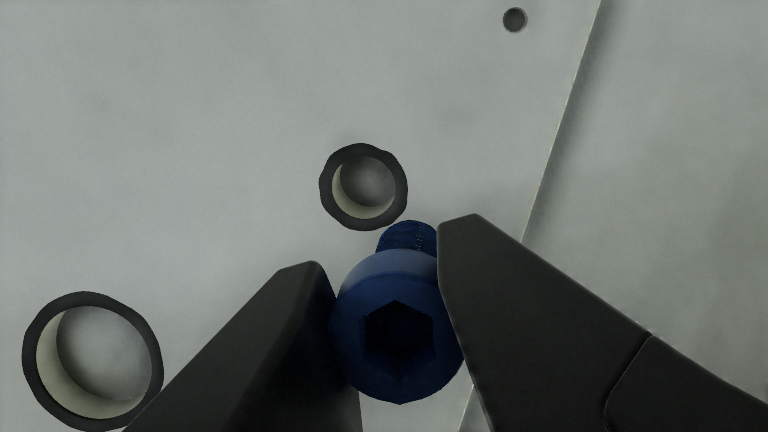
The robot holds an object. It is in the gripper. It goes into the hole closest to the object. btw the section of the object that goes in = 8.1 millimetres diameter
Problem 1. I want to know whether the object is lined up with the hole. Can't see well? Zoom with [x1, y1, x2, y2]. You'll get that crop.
[240, 40, 520, 320]
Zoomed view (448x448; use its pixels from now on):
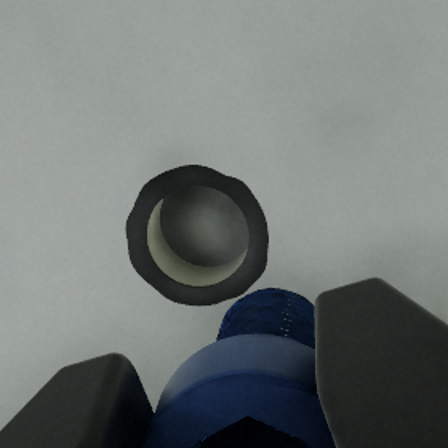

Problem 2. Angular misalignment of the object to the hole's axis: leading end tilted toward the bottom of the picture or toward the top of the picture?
up

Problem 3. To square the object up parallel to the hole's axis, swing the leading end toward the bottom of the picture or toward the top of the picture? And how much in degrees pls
2° down

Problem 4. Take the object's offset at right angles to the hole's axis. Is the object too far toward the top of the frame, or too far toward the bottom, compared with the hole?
Too far toward the bottom

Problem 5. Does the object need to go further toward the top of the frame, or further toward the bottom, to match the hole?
Further toward the top

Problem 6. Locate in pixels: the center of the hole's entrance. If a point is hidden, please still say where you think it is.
(197, 237)

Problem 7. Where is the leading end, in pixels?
(273, 339)

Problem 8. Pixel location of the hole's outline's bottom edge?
(197, 288)

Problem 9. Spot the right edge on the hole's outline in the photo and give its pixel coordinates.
(249, 237)

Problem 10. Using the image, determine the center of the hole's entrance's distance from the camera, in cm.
13.0 cm

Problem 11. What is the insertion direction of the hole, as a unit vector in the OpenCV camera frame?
[0.08, -0.20, 0.98]

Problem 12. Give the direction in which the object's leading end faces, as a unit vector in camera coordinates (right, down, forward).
[0.07, -0.24, 0.97]

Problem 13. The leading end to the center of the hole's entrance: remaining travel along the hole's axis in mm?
Unclear from nearly end-on: about 18 to 32 mm. A side view would help.

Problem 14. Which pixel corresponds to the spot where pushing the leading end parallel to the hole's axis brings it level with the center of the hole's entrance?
(285, 282)

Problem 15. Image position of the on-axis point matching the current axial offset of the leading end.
(167, 286)
